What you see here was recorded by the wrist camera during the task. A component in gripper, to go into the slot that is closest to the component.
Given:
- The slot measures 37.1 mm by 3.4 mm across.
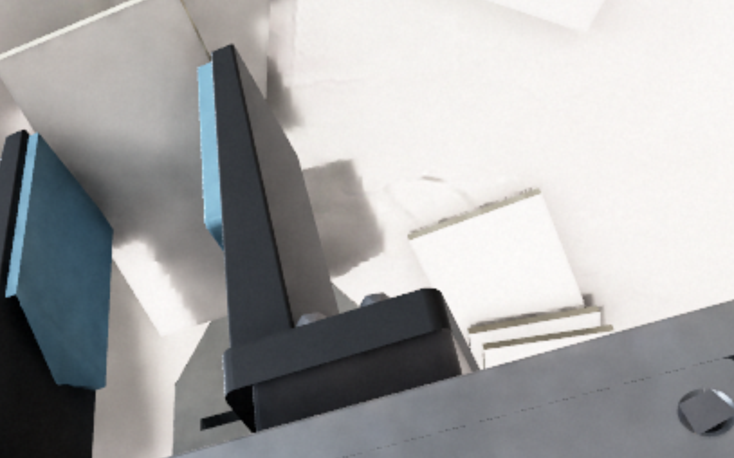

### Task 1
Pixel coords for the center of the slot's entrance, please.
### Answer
[278, 403]
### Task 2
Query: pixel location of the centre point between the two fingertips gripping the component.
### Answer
[153, 150]
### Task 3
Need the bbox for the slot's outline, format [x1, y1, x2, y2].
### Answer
[200, 375, 360, 430]
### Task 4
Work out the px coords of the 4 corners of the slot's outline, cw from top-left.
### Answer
[200, 419], [358, 375], [360, 387], [200, 430]
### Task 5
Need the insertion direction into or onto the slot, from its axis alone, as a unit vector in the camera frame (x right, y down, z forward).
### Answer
[0.41, 0.76, 0.51]
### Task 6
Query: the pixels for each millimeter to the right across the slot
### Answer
4.5
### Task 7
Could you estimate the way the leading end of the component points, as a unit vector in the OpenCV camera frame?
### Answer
[0.42, 0.77, 0.48]
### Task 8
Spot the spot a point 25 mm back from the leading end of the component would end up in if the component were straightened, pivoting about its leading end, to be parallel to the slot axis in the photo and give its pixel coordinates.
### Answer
[191, 222]
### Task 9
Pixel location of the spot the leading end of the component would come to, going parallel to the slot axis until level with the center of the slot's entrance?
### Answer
[281, 385]
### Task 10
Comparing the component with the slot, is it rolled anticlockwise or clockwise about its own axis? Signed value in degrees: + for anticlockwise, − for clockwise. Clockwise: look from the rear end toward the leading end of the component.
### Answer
0
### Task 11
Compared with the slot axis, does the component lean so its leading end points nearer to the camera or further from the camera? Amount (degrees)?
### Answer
2 degrees nearer
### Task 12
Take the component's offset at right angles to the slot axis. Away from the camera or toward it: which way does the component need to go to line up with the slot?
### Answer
toward
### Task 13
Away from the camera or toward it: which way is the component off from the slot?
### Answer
away
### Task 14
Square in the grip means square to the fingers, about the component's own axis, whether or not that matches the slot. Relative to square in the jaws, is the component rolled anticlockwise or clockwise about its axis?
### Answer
anticlockwise
